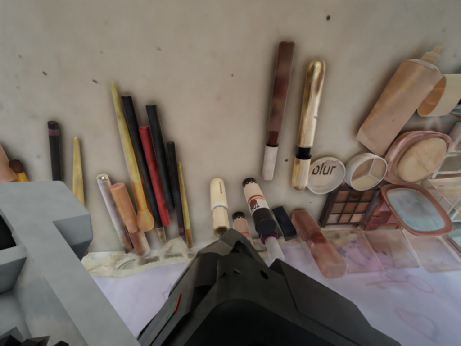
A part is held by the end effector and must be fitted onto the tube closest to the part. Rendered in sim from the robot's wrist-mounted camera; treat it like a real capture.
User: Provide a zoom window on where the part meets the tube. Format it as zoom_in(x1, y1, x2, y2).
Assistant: zoom_in(180, 200, 280, 300)
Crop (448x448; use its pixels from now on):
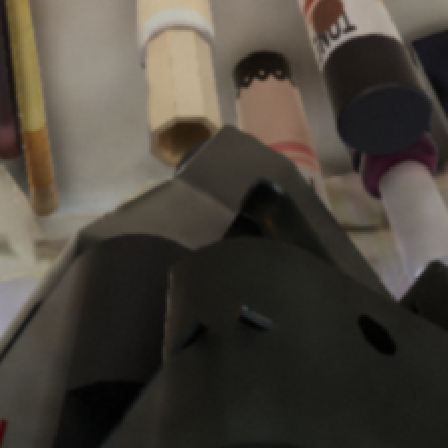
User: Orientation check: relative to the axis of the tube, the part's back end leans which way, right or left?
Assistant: right
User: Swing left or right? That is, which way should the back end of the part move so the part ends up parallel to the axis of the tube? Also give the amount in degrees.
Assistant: left, 12 degrees
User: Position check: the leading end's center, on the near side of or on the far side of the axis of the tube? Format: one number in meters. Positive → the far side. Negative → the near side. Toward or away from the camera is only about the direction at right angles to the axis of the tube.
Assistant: 0.003
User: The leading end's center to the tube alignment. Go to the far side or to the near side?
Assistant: near side
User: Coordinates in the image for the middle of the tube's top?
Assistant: (186, 142)
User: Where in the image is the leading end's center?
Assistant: (219, 168)
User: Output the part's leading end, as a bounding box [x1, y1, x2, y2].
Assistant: [171, 128, 265, 206]
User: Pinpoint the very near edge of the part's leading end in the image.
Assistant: (215, 131)
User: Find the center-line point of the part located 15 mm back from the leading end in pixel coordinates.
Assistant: (246, 231)
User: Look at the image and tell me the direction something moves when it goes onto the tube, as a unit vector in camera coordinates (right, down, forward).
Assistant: [-0.11, -0.47, 0.88]
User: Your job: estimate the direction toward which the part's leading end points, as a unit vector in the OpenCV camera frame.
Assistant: [-0.32, -0.42, 0.85]
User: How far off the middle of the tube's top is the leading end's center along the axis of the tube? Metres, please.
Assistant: 0.005 m
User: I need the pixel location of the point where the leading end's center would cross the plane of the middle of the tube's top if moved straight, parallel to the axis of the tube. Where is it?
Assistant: (216, 149)
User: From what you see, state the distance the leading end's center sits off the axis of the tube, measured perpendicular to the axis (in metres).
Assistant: 0.006 m
